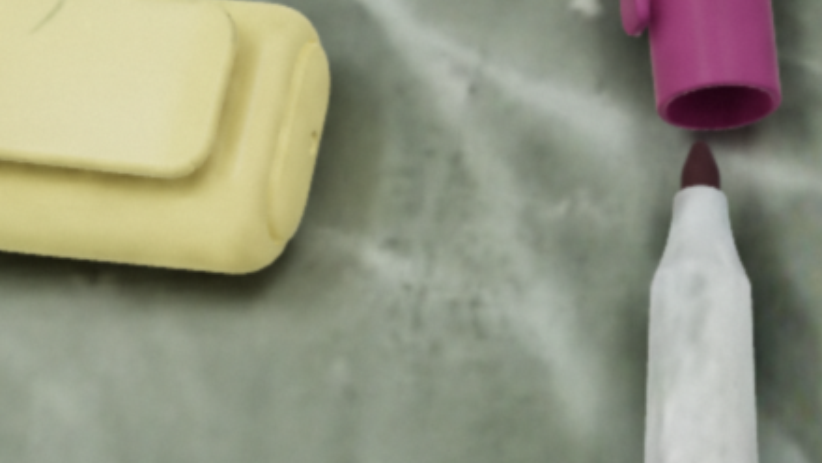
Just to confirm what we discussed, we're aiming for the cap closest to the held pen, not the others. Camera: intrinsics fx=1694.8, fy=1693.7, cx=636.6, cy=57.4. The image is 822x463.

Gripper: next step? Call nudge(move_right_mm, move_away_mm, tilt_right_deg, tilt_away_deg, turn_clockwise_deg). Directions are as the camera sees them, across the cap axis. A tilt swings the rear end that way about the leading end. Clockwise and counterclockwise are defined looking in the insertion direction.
nudge(1.9, 3.5, 4, 14, 0)
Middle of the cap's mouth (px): (719, 107)
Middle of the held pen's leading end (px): (700, 143)
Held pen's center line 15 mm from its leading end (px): (700, 300)
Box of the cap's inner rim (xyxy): [665, 85, 772, 128]
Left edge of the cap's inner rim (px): (665, 112)
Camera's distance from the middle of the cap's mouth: 14.7 cm
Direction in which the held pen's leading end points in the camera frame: [0.02, -0.79, 0.61]
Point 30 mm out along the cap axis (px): (756, 455)
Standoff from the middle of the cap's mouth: 4.5 mm
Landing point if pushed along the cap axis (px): (695, 93)
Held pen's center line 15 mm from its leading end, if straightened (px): (717, 317)
